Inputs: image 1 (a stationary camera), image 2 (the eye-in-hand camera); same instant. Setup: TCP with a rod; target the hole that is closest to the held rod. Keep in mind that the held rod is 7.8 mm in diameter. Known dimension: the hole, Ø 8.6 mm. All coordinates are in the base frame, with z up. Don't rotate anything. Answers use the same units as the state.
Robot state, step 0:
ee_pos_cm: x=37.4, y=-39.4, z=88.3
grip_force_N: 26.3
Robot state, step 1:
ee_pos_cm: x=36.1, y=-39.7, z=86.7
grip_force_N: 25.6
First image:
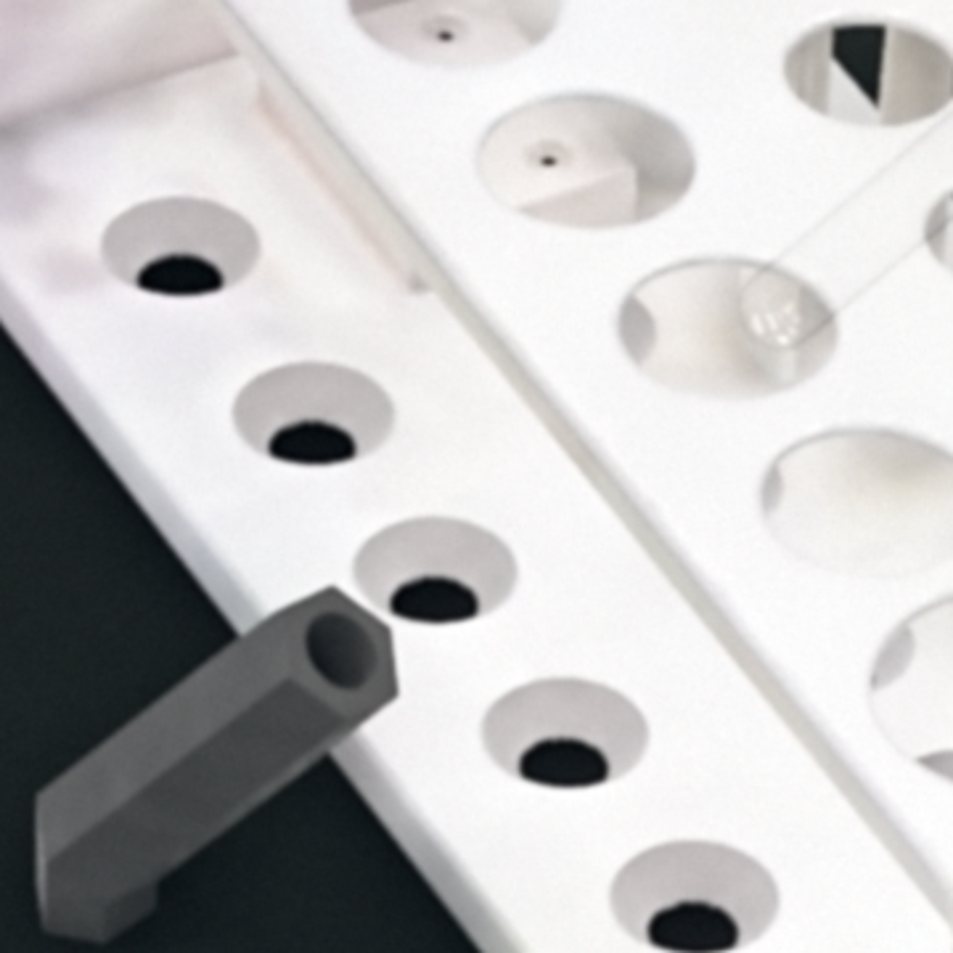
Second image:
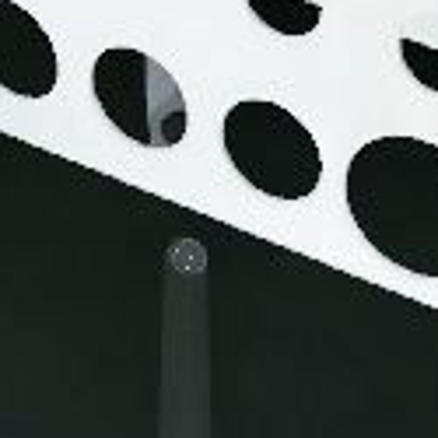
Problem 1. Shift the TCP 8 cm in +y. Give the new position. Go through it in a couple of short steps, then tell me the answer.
Now at x=36.1, y=-39.7, z=86.7
Move by x=0.0, y=8.0, z=0.0
x: 36.1 + 0.0 = 36.1
y: -39.7 + 8.0 = -31.7
z: 86.7 + 0.0 = 86.7
Answer: x=36.1, y=-31.7, z=86.7

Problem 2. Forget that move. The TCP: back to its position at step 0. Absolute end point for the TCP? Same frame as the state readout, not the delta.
x=37.4, y=-39.4, z=88.3
